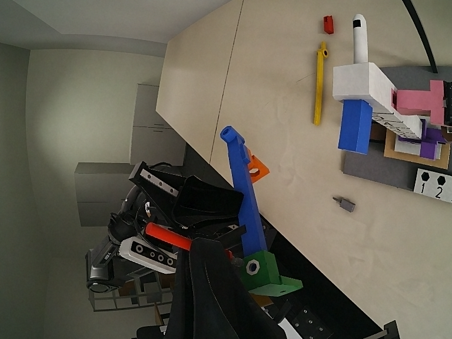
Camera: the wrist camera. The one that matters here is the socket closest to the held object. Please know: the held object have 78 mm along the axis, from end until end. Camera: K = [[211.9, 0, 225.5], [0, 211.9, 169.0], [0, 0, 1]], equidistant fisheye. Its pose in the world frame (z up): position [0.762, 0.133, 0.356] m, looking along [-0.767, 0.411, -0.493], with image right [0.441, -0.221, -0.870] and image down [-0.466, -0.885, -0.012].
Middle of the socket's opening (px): (252, 267)
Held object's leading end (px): (242, 263)
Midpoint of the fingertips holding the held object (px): (200, 245)
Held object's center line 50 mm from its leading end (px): (190, 245)
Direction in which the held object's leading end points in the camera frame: [0.65, 0.50, 0.57]
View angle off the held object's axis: 39°
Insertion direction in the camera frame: [0.65, 0.50, 0.58]
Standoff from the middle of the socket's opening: 2.9 mm
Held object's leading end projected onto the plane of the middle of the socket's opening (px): (245, 264)
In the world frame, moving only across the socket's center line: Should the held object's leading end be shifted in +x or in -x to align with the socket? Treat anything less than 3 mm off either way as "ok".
+x
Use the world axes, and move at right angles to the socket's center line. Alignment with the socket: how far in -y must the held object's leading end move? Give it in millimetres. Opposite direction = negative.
3.3
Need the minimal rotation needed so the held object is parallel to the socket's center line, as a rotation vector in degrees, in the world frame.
[0, 1, 0]
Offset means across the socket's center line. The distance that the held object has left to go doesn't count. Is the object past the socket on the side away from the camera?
Yes
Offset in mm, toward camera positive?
-7.3 mm
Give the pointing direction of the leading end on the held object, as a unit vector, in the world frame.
[-0.38, -0.35, -0.85]
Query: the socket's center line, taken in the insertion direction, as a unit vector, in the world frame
[-0.39, -0.35, -0.85]
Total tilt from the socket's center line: 1°
